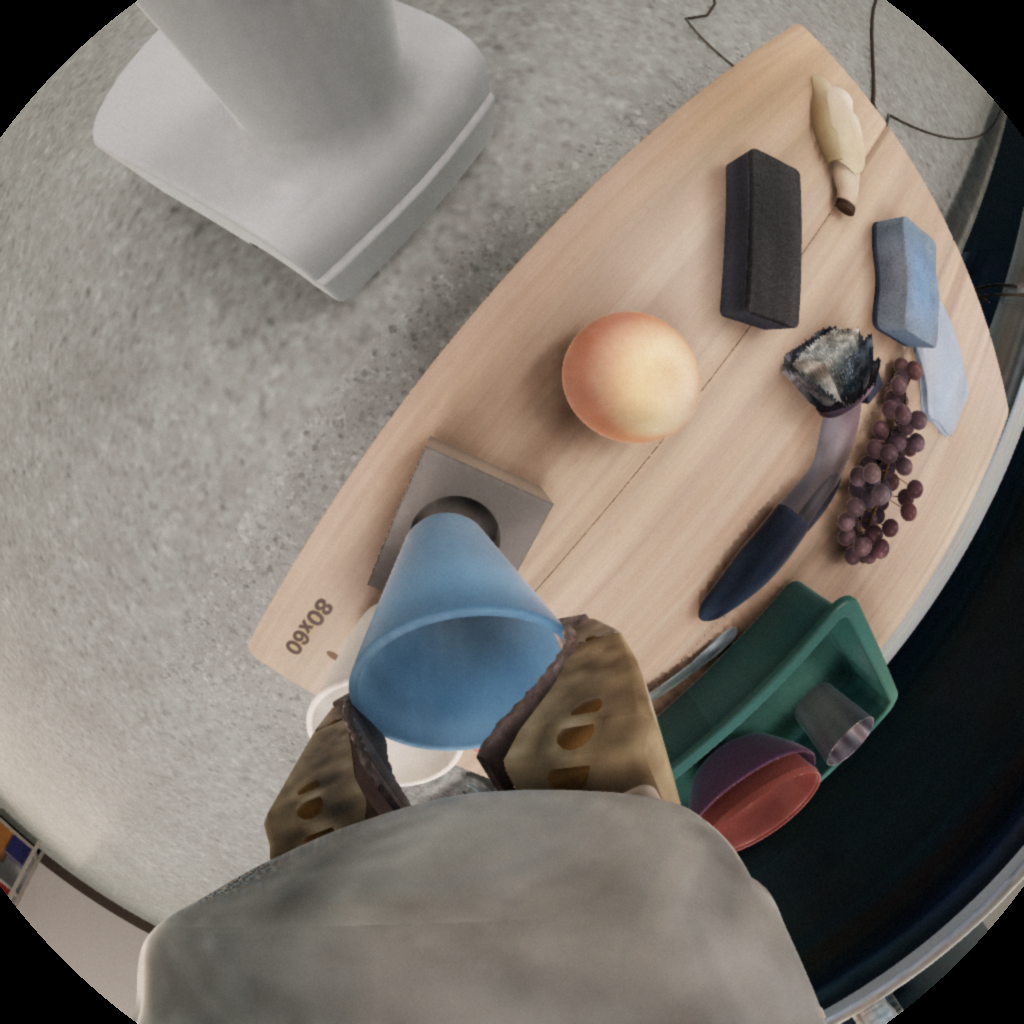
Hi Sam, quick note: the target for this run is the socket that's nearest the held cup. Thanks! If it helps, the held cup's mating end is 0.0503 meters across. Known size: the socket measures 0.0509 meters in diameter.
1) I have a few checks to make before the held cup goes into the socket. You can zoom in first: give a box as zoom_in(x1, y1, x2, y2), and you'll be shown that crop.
zoom_in(270, 370, 650, 750)
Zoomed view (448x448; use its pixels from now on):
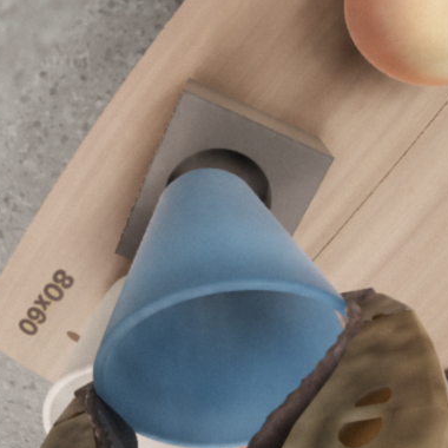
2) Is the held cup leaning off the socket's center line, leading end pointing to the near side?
yes
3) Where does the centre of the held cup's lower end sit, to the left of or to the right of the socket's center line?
left
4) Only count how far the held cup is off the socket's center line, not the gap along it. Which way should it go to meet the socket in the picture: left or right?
Right
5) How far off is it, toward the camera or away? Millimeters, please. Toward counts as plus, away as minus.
+4 mm
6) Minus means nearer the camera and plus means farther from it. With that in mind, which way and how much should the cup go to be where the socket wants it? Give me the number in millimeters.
+4 mm
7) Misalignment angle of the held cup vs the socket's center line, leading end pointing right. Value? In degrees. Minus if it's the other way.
-6
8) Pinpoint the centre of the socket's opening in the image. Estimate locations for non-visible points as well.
[217, 200]
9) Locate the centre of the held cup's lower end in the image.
[206, 208]
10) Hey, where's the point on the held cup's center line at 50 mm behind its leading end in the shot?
[219, 287]
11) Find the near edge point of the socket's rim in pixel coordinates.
[219, 148]
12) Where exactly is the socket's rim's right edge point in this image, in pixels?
[271, 201]
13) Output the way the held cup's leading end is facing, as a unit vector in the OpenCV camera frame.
[-0.21, -0.51, 0.84]
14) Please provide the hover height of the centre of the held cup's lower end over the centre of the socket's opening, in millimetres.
18 mm
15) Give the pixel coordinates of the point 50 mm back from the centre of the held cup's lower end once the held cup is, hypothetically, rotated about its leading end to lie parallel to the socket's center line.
[204, 262]
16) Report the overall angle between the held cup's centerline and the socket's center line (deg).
14°
